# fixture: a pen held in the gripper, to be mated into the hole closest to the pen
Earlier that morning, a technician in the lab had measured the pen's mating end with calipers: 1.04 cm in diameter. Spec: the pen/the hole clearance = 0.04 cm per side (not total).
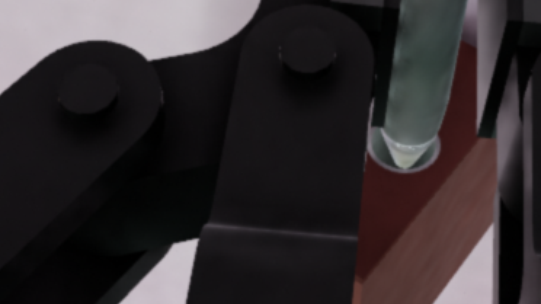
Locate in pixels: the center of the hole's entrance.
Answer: (403, 143)
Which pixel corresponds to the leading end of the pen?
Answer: (404, 161)
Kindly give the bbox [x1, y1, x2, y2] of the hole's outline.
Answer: [371, 118, 435, 169]
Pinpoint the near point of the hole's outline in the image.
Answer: (400, 169)
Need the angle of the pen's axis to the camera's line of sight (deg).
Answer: 34°
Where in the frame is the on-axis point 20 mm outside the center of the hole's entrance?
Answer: (413, 62)
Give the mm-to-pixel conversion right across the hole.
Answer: 5.9
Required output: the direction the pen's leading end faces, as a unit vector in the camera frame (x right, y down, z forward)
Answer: [-0.10, 0.69, 0.72]
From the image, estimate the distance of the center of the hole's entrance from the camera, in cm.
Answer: 20.3 cm
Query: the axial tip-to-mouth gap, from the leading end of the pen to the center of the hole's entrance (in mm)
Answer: 8.7 mm
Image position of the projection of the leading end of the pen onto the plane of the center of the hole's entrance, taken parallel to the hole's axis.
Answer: (400, 194)
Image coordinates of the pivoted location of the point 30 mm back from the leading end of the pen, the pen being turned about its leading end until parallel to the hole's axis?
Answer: (420, 28)
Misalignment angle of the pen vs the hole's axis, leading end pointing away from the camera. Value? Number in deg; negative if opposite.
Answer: 4
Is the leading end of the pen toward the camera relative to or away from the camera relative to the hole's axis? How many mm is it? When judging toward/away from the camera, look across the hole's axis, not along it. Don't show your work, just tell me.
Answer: toward, 10.8 mm
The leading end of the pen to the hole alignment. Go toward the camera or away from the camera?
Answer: away
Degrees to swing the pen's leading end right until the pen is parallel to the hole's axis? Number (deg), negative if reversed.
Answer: 1
